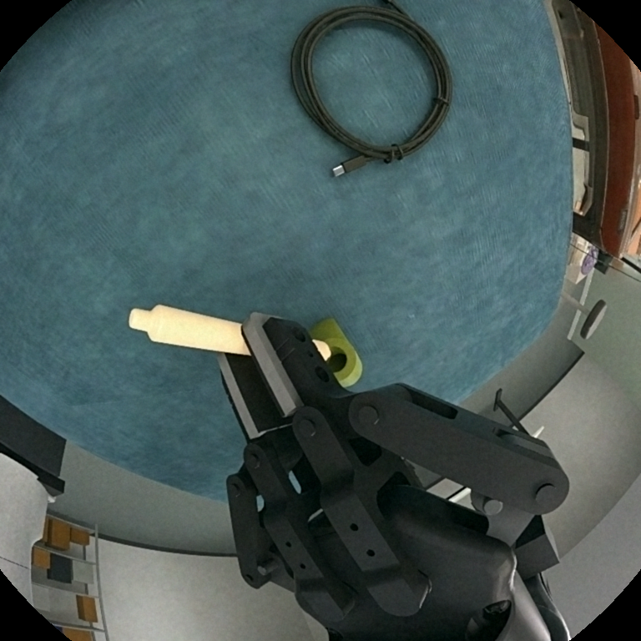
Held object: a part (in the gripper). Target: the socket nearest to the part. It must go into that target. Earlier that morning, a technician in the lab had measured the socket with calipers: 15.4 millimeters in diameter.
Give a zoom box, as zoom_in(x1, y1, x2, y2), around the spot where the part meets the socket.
zoom_in(280, 310, 380, 410)
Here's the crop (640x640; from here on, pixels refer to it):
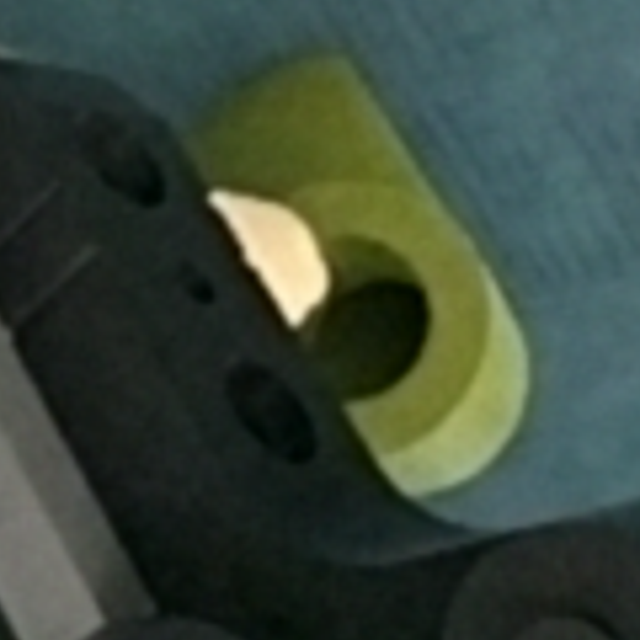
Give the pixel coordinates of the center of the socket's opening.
(346, 318)
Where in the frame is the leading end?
(308, 280)
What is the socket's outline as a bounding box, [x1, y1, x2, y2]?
[263, 235, 431, 403]
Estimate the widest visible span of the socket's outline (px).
171
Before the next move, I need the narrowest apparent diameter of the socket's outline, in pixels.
164
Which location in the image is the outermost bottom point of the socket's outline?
(347, 403)
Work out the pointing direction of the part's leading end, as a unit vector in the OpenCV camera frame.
[0.58, 0.18, 0.79]
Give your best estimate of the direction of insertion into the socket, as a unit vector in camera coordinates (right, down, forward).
[0.23, 0.30, 0.93]
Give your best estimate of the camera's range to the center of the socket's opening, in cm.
16.3 cm
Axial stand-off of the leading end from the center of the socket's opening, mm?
Unclear when looking along the axis: about 11 to 29 mm. A look from the side would help.
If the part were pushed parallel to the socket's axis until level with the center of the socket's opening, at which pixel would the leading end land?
(346, 315)
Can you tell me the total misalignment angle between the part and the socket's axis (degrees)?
23
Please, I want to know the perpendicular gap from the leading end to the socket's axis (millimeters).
0.3
